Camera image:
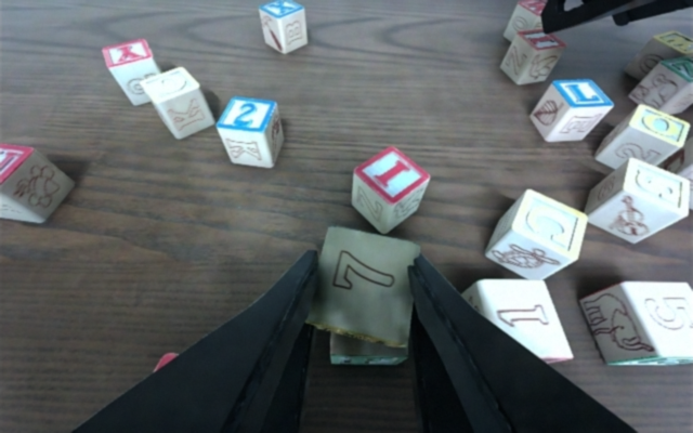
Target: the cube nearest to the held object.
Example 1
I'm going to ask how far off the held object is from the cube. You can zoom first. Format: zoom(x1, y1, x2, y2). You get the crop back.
zoom(250, 180, 460, 390)
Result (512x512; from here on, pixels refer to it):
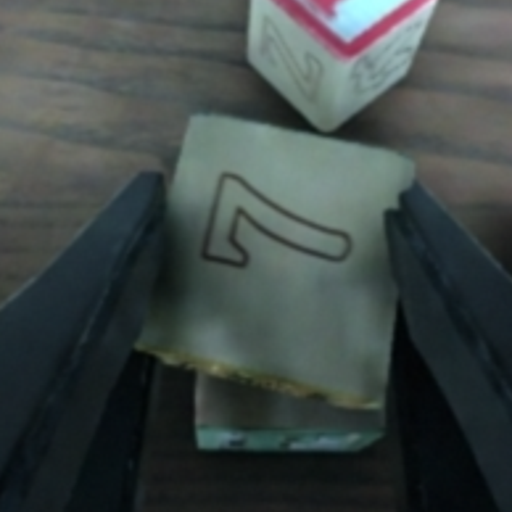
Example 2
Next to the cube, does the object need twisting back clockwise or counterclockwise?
counterclockwise
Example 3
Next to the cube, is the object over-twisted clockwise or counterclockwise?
clockwise
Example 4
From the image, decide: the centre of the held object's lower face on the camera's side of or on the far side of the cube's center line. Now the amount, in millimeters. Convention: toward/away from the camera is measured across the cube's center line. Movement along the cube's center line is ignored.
far side, 4.4 mm
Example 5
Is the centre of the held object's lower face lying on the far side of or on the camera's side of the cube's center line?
far side
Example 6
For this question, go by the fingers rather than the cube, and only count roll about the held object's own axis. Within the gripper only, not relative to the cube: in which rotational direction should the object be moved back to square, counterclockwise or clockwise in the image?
Counterclockwise
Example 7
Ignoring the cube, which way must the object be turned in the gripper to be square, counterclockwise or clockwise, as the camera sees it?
It must be turned counterclockwise in the gripper.
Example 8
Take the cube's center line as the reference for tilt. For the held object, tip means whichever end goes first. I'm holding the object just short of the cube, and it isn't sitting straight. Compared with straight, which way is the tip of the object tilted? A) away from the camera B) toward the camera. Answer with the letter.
A
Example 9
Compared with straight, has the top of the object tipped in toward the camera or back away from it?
It has tipped 8 degrees in toward the camera.
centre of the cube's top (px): [290, 327]
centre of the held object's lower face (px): [271, 284]
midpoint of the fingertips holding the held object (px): [274, 206]
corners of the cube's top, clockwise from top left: [204, 236], [370, 239], [389, 432], [197, 429]
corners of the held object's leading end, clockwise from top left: [204, 176], [376, 213], [347, 408], [157, 361]
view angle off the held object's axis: 9°
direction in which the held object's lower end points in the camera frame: [0.01, 0.41, 0.91]
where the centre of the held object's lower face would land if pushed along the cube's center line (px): [269, 292]
